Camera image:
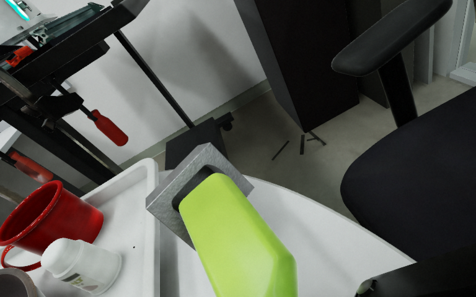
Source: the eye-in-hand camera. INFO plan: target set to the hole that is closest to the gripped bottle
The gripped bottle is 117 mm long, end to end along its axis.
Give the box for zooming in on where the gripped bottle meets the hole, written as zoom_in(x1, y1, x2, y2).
zoom_in(80, 57, 320, 297)
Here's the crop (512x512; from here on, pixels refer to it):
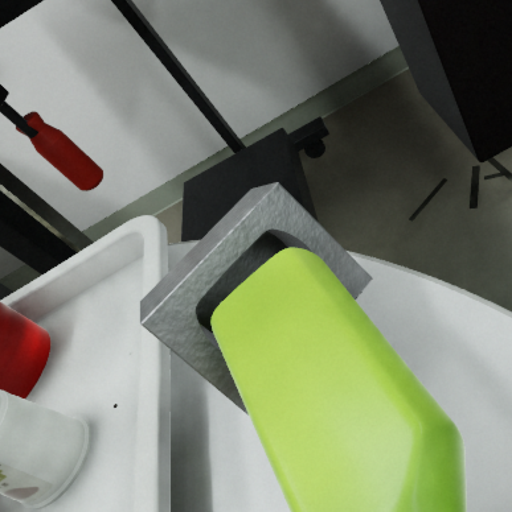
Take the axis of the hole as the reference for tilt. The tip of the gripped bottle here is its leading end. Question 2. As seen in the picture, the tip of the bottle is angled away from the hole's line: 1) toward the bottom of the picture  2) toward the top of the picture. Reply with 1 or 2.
2
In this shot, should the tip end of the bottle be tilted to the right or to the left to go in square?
It should be tilted to the right.
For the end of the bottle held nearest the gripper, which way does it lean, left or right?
right
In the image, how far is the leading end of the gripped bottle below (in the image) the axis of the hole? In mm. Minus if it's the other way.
0
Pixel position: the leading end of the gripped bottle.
[271, 298]
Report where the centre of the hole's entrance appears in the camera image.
[263, 294]
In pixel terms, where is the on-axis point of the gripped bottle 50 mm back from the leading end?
[337, 406]
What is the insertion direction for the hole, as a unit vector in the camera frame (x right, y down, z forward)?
[-0.37, 0.04, 0.93]
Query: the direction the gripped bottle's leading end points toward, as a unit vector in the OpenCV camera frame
[-0.46, -0.44, 0.77]
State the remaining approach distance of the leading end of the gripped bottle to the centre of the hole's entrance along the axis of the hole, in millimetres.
9 mm
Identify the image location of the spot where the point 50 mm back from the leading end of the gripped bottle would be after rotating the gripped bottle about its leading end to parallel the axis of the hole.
[318, 327]
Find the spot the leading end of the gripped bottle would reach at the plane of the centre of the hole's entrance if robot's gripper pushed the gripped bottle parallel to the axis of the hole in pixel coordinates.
[265, 294]
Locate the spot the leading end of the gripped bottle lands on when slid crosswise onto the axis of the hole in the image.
[269, 298]
